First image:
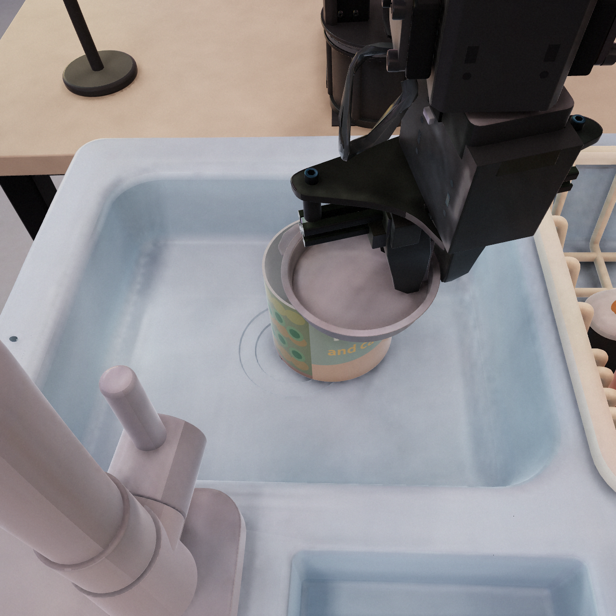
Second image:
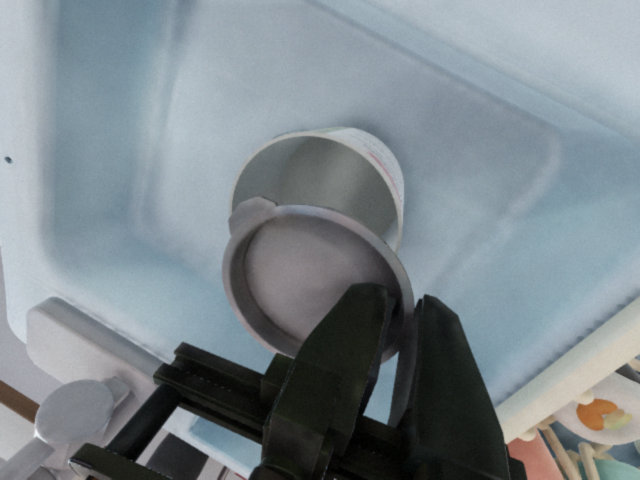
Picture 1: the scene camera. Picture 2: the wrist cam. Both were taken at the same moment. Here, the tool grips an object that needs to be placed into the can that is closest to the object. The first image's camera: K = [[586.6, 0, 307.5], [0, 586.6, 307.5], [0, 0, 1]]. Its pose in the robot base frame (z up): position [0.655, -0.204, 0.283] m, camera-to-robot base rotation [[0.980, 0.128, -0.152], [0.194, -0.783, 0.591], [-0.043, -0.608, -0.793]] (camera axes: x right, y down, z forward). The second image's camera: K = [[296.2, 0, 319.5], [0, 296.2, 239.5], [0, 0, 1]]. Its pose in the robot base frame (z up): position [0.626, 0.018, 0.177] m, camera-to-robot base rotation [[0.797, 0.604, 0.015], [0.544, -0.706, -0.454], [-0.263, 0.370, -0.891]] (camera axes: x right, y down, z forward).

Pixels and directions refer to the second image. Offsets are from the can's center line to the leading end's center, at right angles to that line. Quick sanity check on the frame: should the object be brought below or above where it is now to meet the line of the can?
Above

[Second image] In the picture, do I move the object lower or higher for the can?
Move it higher in the picture.

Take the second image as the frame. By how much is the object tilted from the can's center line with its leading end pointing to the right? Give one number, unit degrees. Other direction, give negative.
1.6

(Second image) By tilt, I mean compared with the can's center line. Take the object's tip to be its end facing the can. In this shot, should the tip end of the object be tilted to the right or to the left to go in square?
It should be tilted to the left.

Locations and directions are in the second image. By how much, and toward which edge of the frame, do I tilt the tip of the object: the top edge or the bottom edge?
3.5° toward the bottom edge

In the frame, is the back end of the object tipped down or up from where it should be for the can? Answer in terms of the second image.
down
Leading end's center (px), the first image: (359, 283)
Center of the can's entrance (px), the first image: (330, 261)
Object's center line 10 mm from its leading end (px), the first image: (360, 269)
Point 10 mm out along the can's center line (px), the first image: (330, 246)
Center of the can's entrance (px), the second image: (309, 227)
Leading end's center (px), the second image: (319, 283)
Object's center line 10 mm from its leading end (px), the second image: (310, 299)
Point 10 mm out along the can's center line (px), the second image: (300, 237)
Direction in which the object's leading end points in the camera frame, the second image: [0.29, -0.42, 0.86]
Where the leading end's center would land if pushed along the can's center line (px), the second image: (322, 278)
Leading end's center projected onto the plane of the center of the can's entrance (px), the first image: (359, 288)
